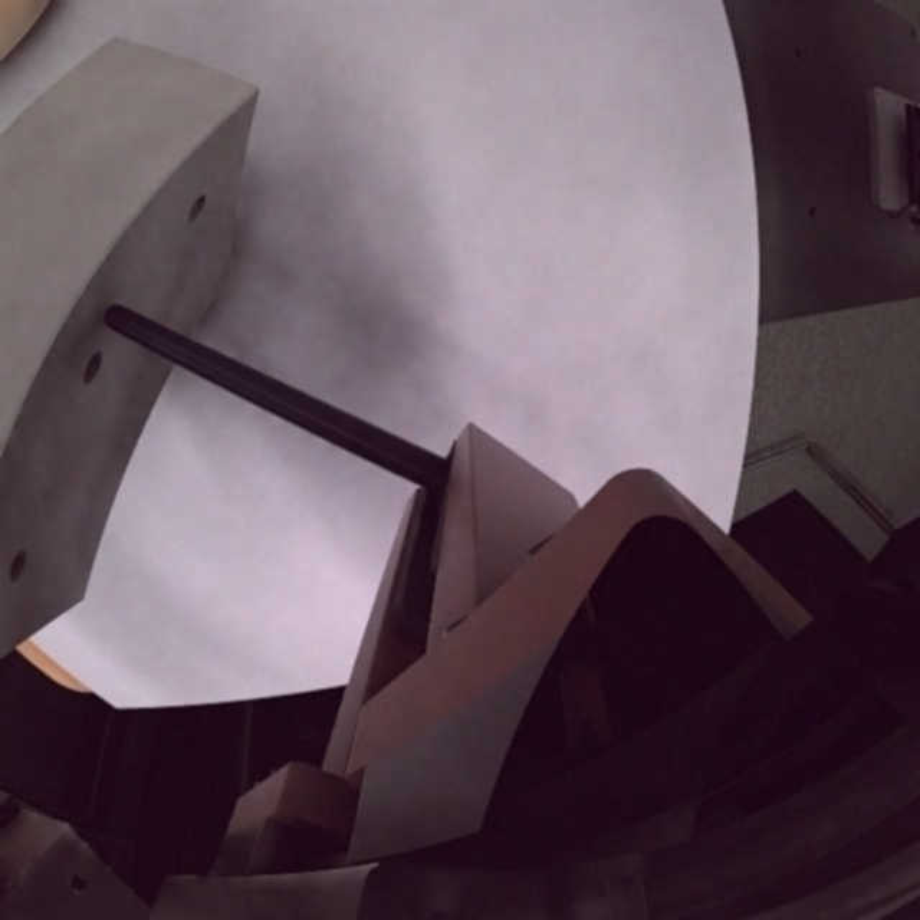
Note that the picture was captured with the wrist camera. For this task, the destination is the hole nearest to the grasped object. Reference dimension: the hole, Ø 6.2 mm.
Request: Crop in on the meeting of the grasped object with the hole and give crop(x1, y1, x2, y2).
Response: crop(0, 190, 280, 470)
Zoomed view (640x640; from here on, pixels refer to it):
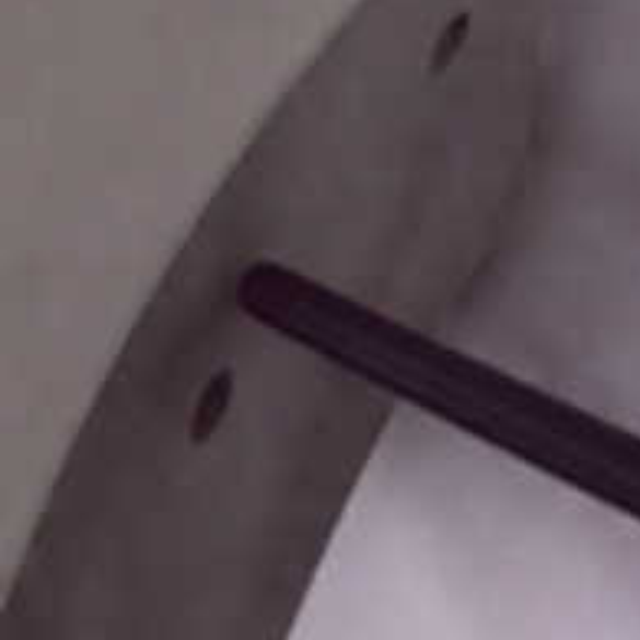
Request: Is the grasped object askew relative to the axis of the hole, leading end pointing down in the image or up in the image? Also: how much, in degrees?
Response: 0°
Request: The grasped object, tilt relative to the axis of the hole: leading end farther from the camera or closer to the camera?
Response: closer
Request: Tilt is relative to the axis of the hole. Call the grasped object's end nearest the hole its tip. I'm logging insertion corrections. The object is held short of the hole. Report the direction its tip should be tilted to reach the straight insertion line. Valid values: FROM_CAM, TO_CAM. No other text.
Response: FROM_CAM
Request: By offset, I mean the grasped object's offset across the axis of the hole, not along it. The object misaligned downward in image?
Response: No
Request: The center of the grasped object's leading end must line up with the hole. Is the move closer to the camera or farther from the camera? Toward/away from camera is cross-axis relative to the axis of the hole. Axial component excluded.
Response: farther
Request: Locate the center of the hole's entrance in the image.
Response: [212, 406]
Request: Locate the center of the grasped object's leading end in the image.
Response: [242, 279]
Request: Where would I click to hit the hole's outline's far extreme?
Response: [226, 410]
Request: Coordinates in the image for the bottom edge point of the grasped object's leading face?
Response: [229, 305]
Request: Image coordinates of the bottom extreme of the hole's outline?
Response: [196, 444]
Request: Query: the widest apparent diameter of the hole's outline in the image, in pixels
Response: 83
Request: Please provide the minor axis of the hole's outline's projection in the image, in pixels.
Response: 29
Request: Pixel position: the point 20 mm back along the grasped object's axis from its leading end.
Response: [475, 396]
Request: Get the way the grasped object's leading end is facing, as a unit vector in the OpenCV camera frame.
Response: [-0.79, -0.40, -0.47]
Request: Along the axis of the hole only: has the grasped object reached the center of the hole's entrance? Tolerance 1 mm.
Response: yes
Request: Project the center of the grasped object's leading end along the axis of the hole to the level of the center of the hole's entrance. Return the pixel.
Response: [239, 277]
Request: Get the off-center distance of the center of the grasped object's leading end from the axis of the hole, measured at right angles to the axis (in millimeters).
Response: 10.9
